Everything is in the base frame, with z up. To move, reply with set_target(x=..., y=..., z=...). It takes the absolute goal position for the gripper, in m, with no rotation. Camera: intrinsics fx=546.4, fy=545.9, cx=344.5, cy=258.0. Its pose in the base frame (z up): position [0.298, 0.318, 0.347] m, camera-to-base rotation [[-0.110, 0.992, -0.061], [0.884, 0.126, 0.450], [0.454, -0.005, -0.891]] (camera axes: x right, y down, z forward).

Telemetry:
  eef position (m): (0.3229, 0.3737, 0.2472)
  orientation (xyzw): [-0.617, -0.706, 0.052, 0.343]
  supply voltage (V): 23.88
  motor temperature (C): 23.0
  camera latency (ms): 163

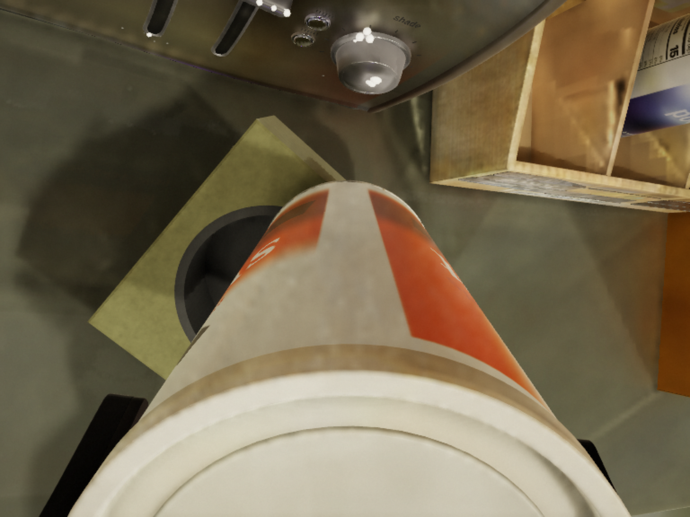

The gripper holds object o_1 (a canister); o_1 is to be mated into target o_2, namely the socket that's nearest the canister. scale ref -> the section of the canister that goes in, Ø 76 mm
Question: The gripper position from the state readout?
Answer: (0.3229, 0.3737, 0.2472)
